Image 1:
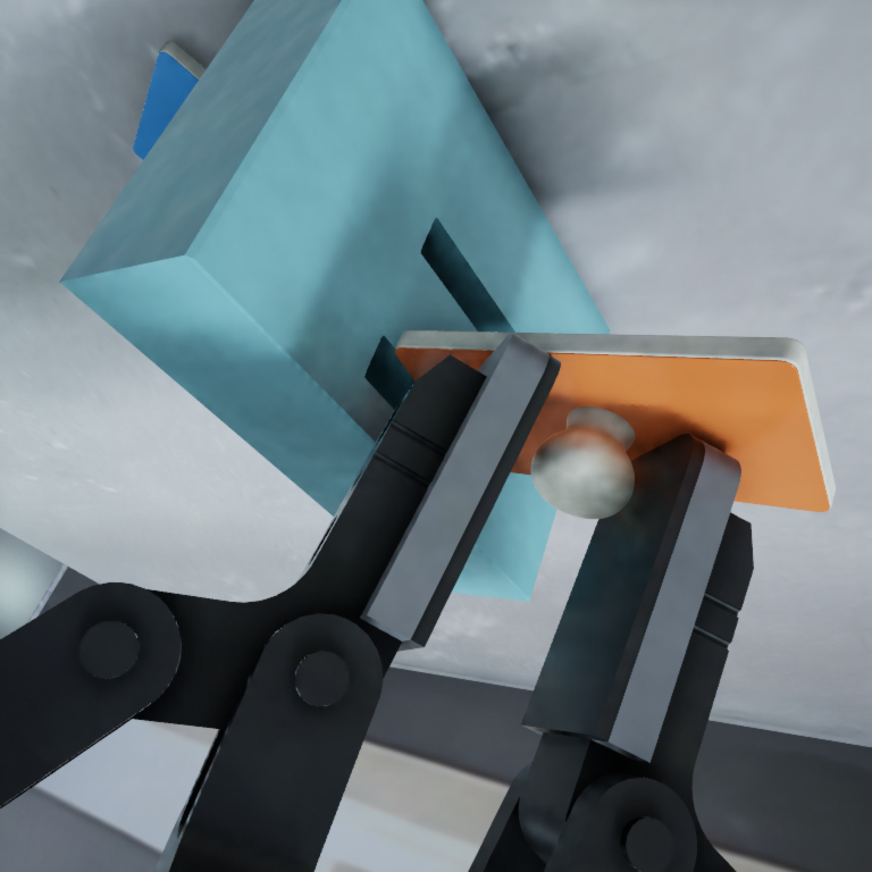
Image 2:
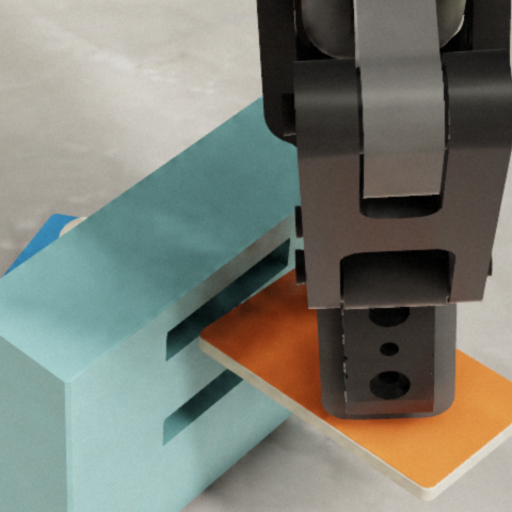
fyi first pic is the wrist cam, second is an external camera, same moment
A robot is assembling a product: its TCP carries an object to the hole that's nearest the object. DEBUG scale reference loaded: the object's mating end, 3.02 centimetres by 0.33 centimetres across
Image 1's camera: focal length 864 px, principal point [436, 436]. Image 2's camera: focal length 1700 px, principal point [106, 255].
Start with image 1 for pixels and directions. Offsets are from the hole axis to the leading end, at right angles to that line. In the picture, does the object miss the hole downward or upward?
It misses upward in the picture.
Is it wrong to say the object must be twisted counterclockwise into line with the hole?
No
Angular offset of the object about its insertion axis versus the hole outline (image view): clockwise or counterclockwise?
clockwise
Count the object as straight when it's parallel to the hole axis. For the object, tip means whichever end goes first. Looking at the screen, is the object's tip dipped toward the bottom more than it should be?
No
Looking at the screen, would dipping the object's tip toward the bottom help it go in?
Yes
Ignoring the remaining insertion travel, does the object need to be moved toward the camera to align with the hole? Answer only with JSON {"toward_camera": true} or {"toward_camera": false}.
{"toward_camera": false}
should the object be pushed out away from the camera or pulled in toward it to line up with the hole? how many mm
pushed out away from the camera, 2.0 mm
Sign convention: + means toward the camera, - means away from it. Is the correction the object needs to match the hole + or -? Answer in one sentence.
The correction is -.
